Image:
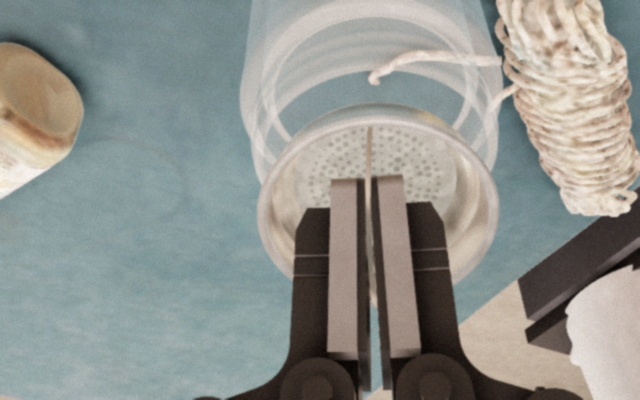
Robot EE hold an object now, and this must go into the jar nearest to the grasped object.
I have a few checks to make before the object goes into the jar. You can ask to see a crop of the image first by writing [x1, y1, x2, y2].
[230, 0, 610, 380]
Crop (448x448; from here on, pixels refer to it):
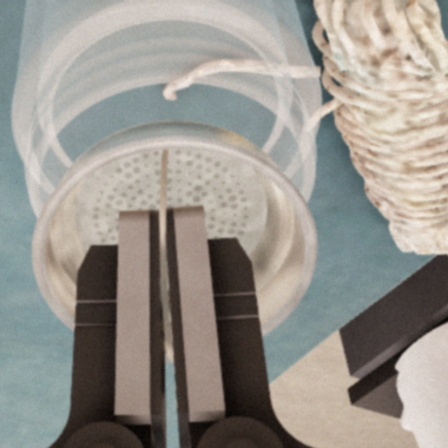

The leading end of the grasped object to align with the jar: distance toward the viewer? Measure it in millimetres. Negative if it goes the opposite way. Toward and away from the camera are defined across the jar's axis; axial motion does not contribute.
0.6

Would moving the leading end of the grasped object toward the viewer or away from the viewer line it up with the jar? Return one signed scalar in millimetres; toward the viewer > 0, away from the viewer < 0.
0.6

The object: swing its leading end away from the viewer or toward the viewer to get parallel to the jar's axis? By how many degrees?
12 degrees toward

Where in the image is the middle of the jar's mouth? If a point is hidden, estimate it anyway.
(170, 191)

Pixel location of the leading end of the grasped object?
(170, 216)

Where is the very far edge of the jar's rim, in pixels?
(176, 274)

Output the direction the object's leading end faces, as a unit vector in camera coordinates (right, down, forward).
[0.03, -0.59, 0.81]

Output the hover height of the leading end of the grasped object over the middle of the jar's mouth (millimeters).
6.3

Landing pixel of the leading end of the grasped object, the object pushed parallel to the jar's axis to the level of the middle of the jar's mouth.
(168, 193)
